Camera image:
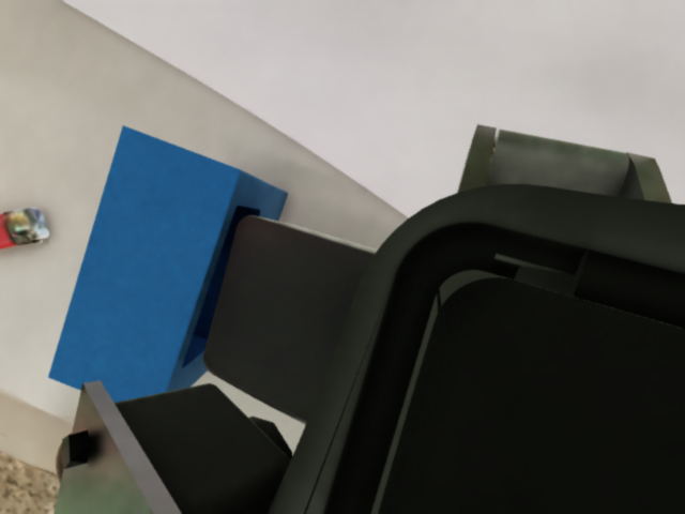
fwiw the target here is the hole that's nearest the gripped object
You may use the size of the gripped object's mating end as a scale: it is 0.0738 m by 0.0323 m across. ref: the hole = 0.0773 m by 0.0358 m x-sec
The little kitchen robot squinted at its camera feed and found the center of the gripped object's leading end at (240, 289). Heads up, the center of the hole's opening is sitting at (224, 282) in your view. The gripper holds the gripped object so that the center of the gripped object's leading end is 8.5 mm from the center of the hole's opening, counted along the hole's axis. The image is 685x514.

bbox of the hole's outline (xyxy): [180, 205, 261, 369]
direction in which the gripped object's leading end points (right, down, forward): [-0.89, -0.29, 0.34]
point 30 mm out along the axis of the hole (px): (282, 305)
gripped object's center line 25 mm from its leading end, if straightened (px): (288, 307)
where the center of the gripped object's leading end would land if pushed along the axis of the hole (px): (224, 282)
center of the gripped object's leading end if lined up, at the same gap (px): (240, 289)

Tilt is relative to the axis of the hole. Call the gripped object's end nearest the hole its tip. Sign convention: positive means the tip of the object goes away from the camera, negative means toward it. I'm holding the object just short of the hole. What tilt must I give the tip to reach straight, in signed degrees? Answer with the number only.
-19

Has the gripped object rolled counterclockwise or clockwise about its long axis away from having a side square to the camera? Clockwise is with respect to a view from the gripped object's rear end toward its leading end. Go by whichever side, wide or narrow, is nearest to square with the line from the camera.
counterclockwise

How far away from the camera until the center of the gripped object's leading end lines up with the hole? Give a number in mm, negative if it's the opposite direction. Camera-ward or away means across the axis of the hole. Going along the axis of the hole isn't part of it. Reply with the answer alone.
0
